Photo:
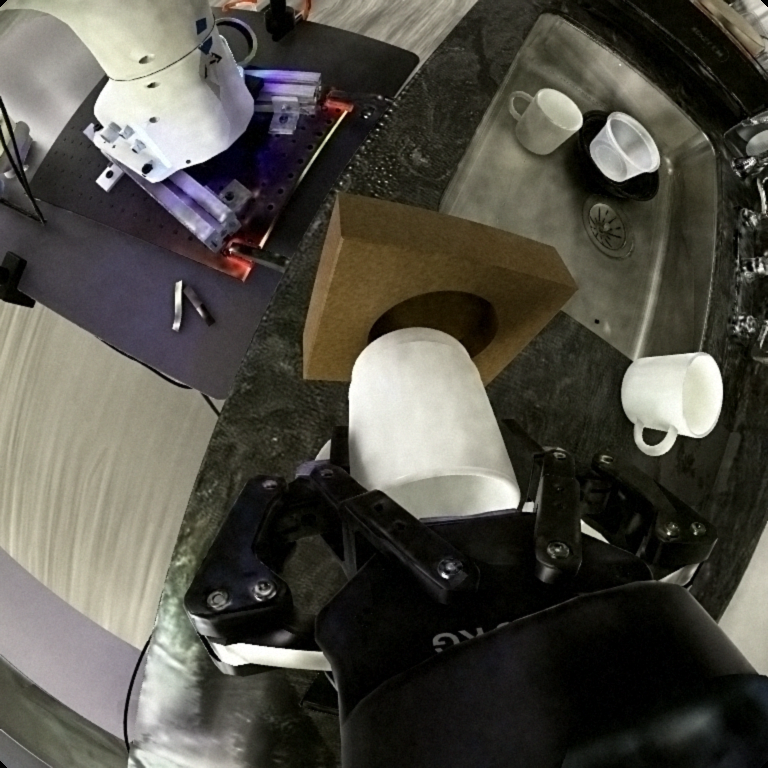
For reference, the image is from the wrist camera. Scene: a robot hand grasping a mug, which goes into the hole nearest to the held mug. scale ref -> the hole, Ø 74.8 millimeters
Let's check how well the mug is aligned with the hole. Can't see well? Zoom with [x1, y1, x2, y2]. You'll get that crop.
[120, 160, 550, 590]
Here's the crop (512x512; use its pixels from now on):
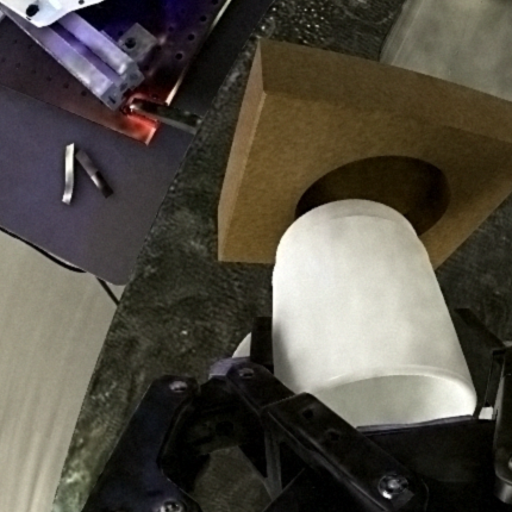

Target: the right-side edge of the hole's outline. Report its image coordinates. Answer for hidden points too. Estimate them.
(451, 195)

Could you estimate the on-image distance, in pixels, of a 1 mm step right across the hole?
2.1

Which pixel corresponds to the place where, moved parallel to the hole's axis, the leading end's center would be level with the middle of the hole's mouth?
(342, 227)

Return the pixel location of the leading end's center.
(348, 257)

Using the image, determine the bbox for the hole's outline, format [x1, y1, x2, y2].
[294, 155, 451, 253]

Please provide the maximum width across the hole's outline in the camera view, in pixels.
160

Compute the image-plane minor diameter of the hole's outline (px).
93

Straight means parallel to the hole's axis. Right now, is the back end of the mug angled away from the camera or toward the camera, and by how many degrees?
Toward the camera, 18 degrees

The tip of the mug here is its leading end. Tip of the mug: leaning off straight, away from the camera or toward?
Away

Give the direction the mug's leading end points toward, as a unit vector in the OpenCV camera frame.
[-0.06, -0.67, 0.74]

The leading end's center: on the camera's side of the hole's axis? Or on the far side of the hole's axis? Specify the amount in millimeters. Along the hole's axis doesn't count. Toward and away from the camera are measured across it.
7.2 mm to the far side

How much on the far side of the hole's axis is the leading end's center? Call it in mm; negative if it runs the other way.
7.2

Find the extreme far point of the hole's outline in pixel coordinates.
(380, 250)

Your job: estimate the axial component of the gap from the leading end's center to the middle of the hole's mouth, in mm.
17.2

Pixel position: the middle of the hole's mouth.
(374, 211)
